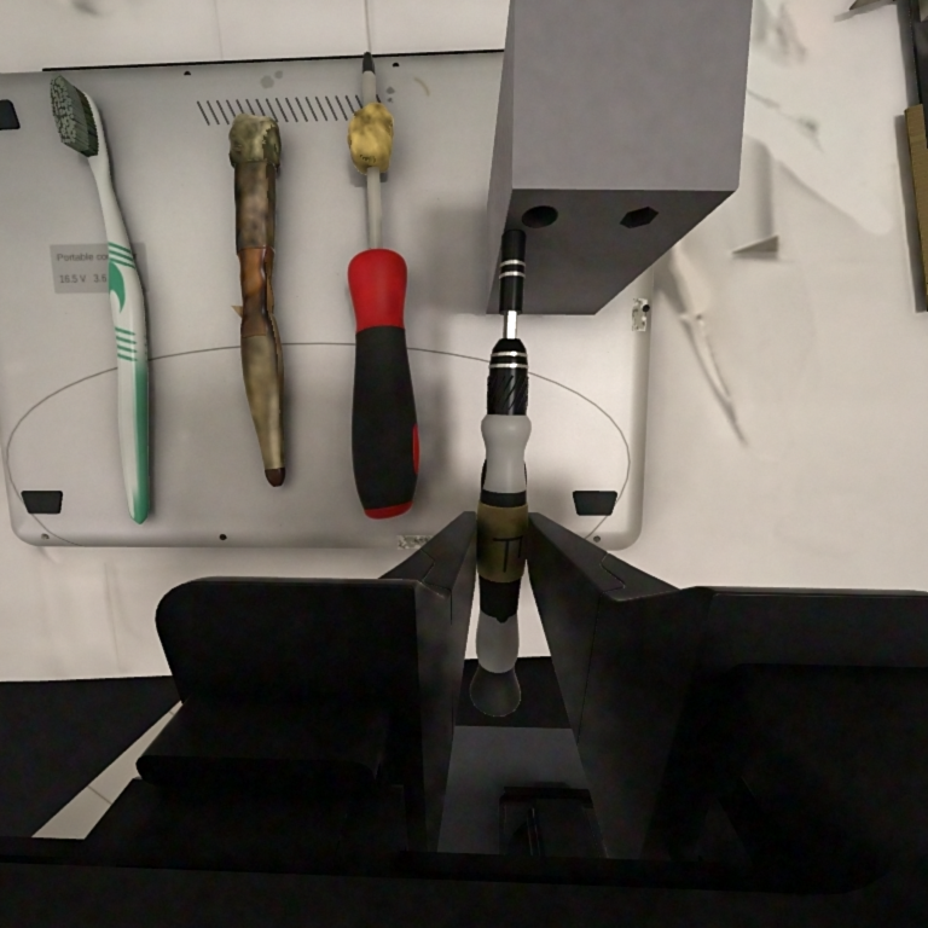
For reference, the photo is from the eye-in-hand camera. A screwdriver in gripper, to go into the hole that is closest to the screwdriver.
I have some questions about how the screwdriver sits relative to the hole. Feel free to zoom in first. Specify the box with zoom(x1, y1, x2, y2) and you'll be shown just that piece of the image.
zoom(410, 170, 580, 340)
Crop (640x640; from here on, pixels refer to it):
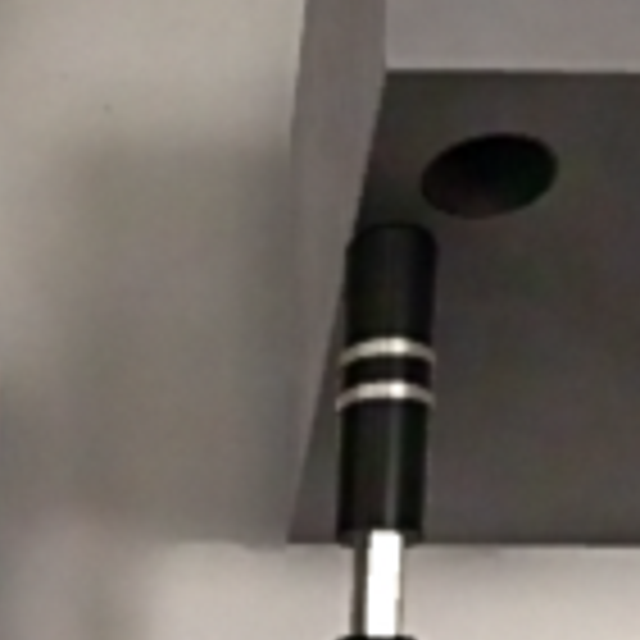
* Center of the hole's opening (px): (488, 177)
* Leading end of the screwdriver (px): (391, 242)
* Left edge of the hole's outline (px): (424, 183)
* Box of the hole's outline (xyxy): [425, 136, 553, 215]
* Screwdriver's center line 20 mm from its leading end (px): (379, 547)
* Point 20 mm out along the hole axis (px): (481, 493)
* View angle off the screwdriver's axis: 66°
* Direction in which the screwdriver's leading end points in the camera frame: [0.02, -0.98, -0.17]
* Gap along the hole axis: 1.6 mm
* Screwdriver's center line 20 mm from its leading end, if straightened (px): (386, 540)
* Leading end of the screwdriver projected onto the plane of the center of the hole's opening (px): (392, 219)
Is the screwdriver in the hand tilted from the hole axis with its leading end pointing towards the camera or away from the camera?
Towards
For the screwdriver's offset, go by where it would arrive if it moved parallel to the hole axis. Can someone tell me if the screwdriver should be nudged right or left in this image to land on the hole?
It should be nudged right.
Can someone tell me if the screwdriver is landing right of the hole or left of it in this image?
It's landing left of it.
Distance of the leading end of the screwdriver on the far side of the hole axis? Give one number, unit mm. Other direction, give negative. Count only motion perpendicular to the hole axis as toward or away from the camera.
+3.6
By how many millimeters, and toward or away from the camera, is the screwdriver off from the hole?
3.6 mm away from the camera.
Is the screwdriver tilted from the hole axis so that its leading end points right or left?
Right
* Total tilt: 5°
